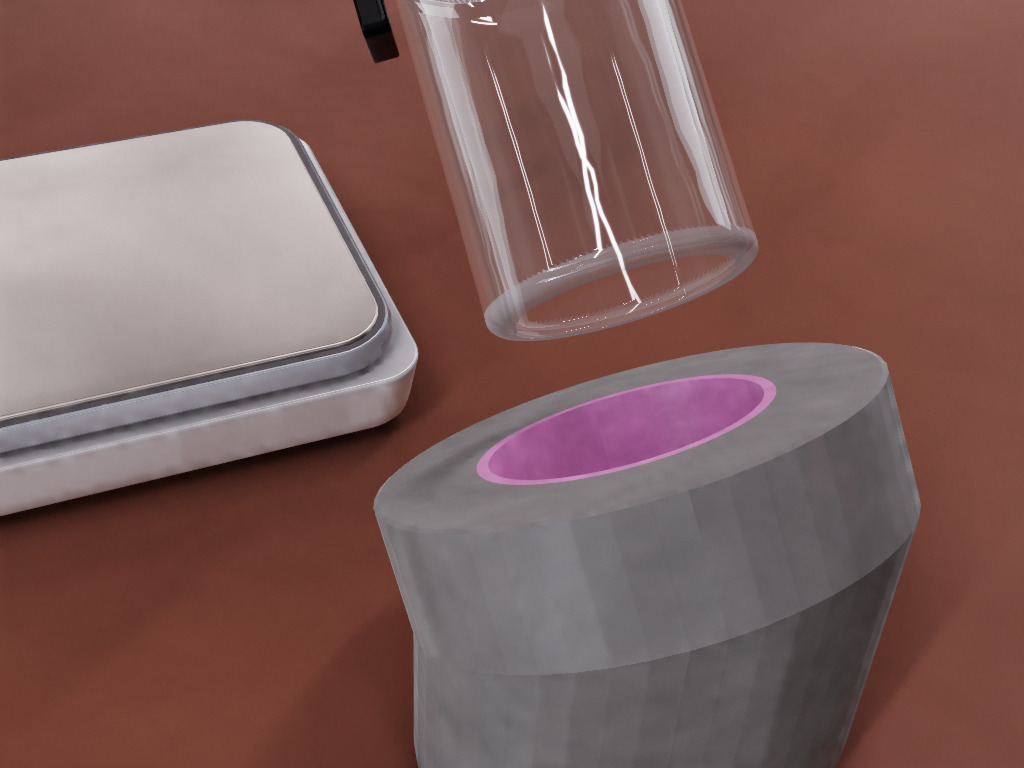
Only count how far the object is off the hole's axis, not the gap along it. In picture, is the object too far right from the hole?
Yes
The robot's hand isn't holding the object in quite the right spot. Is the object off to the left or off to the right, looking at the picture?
It's off to the right.
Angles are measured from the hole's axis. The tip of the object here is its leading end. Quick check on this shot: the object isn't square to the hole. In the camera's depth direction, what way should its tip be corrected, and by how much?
Away from the camera, 21°
